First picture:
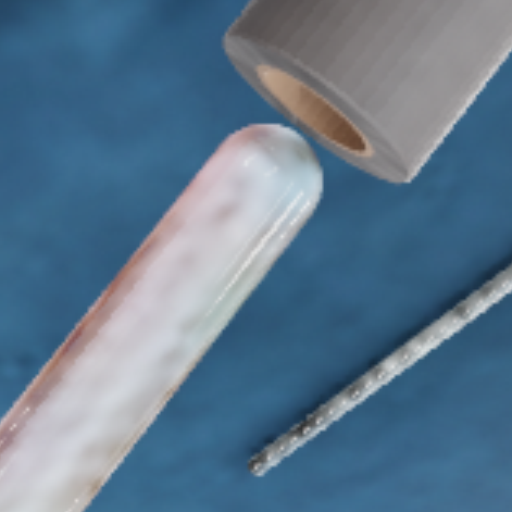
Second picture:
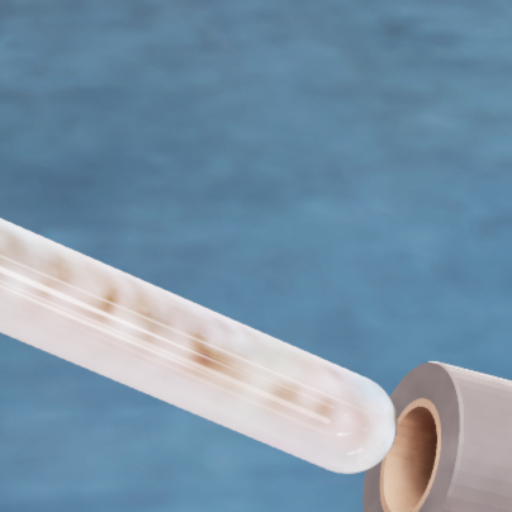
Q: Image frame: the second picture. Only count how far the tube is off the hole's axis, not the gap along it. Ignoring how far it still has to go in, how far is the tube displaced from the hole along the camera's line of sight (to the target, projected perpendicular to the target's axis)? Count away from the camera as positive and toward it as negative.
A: -1 mm
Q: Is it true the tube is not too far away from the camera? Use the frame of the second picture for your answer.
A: Yes
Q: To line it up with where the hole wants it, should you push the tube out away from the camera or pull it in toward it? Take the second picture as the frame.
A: Push out
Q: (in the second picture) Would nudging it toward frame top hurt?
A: Yes
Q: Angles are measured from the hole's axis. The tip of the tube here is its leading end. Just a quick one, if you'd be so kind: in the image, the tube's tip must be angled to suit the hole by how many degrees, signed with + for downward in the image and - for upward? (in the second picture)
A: -8°
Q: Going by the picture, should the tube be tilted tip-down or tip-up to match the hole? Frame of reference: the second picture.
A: tip-up
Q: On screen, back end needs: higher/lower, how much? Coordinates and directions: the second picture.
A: Lower, 8°
